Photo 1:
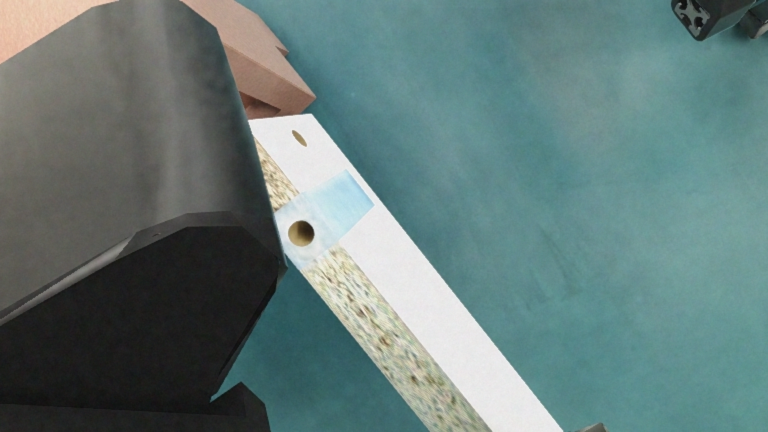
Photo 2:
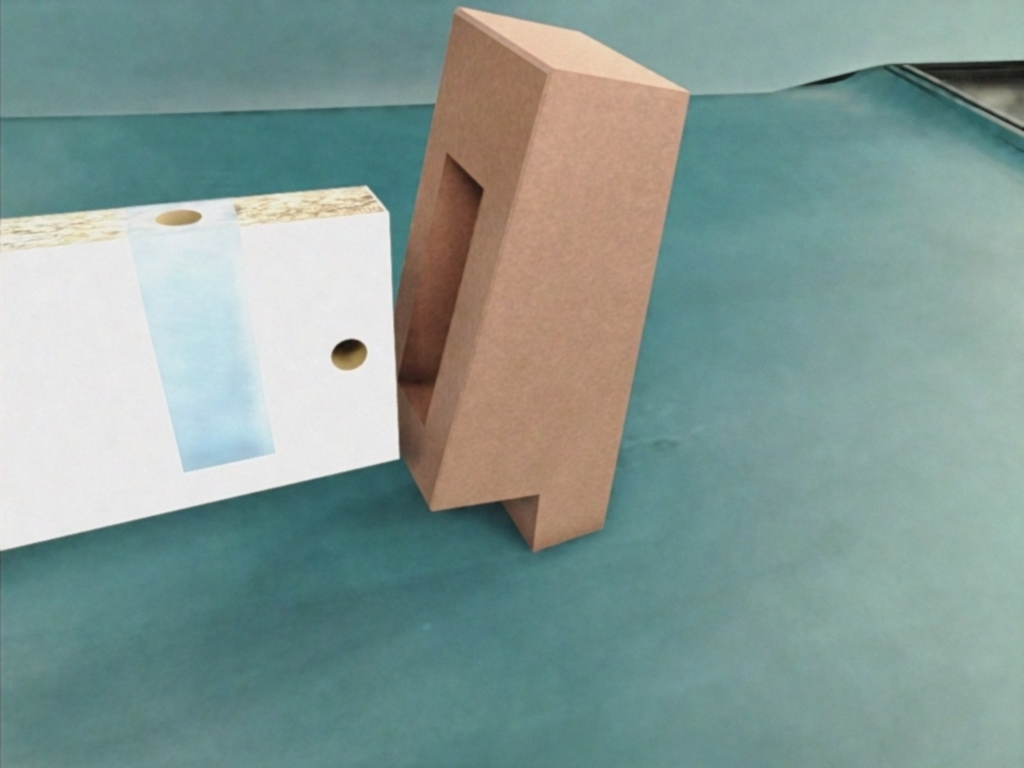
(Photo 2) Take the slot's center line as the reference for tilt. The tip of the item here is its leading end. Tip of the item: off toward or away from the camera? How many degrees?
Toward, 7.6°
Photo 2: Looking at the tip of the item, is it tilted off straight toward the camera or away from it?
Toward
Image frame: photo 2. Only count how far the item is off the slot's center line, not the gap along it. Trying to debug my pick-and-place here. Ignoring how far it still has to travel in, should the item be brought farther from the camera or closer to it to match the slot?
Farther
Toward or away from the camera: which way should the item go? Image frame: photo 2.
Away from the camera
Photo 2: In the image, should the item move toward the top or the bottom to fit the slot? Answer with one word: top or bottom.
top
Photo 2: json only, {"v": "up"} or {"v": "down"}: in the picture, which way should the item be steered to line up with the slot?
{"v": "up"}
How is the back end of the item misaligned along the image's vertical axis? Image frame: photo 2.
Tilted down
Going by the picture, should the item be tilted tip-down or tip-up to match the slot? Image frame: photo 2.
tip-down
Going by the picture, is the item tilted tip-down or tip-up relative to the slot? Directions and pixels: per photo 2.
tip-up
